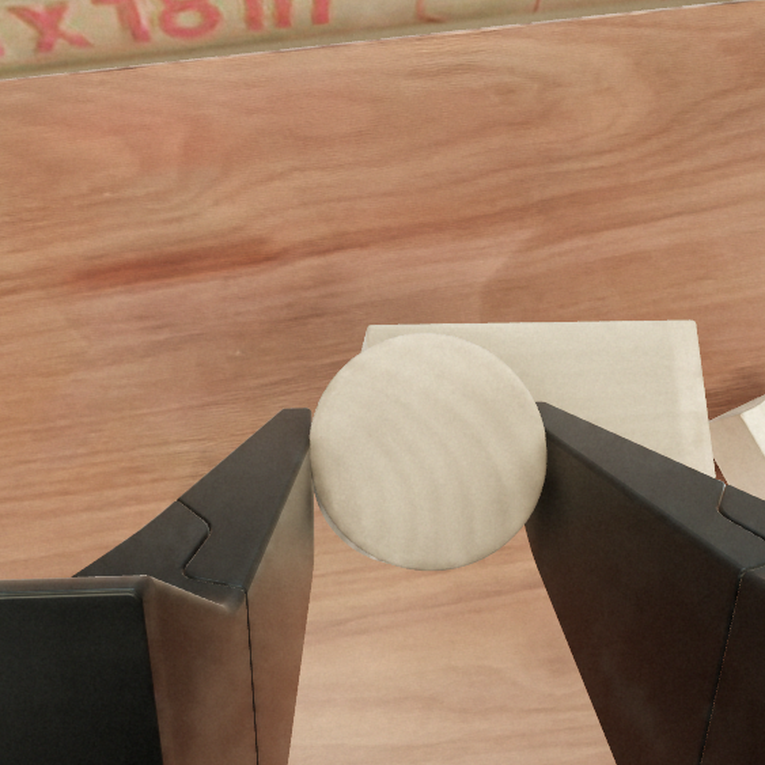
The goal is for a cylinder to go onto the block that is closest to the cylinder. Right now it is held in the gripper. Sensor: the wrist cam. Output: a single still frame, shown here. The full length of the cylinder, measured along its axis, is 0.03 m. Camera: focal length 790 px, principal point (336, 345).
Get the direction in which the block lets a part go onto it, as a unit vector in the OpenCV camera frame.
[-0.02, 0.22, 0.98]

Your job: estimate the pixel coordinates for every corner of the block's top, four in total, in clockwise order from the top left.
(366, 323), (698, 317), (718, 481), (371, 489)

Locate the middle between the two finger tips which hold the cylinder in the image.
(404, 441)

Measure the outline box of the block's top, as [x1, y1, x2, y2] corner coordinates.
[366, 317, 718, 489]

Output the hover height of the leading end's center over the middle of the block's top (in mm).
14 mm

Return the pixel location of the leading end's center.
(403, 470)

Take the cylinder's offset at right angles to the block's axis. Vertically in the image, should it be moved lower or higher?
Higher

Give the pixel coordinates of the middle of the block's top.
(539, 401)

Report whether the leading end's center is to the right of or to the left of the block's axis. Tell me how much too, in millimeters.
Left, 26 mm

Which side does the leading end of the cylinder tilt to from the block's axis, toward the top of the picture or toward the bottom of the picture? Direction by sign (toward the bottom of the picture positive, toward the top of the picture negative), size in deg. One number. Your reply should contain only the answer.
0

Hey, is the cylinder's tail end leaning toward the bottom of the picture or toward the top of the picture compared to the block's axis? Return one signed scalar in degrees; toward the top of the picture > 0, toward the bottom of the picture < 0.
0

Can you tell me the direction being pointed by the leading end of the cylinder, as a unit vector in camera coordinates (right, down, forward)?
[-0.02, 0.23, 0.97]

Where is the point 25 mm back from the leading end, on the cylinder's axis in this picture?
(424, 455)

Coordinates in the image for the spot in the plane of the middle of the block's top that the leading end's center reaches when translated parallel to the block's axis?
(394, 475)
